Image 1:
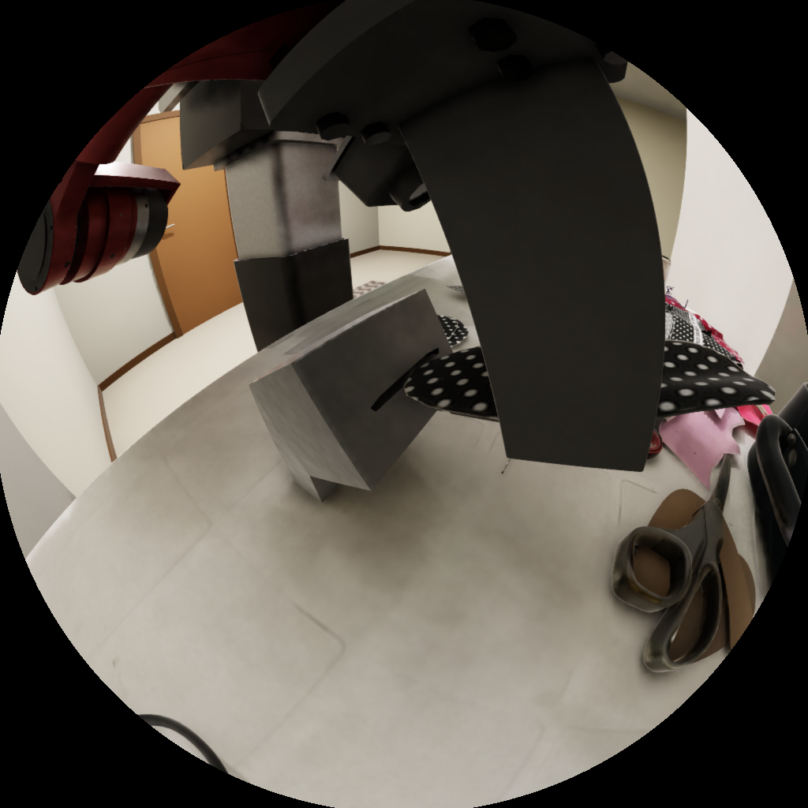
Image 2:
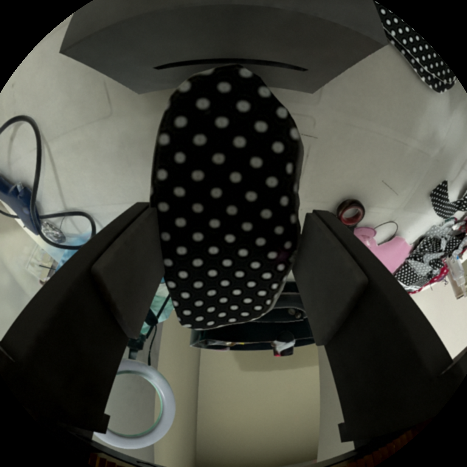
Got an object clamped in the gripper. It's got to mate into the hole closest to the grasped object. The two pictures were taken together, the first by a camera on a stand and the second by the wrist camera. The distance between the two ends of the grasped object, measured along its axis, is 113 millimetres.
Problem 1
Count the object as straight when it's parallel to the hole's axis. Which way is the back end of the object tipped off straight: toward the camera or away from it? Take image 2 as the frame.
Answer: The back end is tipped away from the camera.
